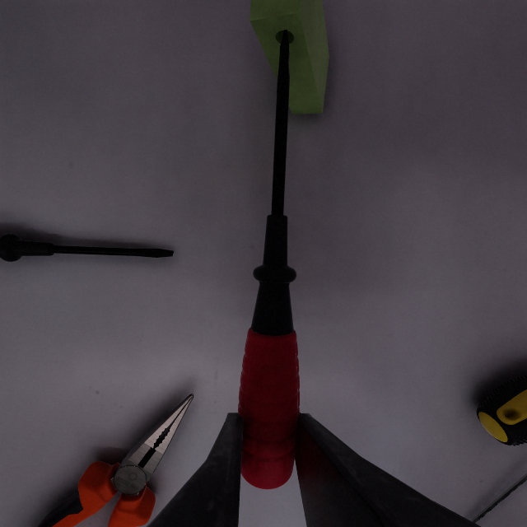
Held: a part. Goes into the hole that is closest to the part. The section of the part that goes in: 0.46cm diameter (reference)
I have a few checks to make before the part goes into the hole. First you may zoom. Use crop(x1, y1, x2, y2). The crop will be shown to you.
crop(230, 0, 370, 140)
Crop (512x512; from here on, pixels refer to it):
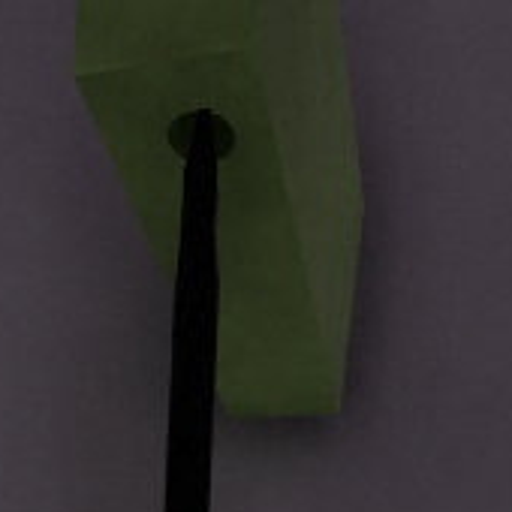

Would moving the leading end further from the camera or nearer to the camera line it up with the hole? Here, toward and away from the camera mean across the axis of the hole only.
Further

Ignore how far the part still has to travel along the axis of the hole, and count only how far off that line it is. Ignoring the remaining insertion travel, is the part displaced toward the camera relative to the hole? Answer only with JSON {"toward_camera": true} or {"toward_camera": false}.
{"toward_camera": true}

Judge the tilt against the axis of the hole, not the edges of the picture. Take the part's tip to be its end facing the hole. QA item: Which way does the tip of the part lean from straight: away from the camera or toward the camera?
The tip leans 2° away from the camera.

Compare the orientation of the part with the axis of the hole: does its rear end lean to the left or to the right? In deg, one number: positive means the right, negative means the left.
+4

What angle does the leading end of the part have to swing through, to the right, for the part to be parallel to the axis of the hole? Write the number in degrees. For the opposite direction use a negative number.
+4

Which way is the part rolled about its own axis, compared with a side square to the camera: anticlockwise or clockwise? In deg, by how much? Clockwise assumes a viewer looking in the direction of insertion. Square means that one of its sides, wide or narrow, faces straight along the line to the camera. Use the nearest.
Anticlockwise, 5°
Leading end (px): (204, 112)
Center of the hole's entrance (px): (201, 137)
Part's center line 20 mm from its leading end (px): (195, 323)
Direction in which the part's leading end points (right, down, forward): [0.04, -1.00, -0.05]
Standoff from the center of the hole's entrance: 3 mm
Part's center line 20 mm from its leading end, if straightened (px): (182, 326)
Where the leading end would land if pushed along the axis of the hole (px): (207, 85)
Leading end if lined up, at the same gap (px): (198, 163)
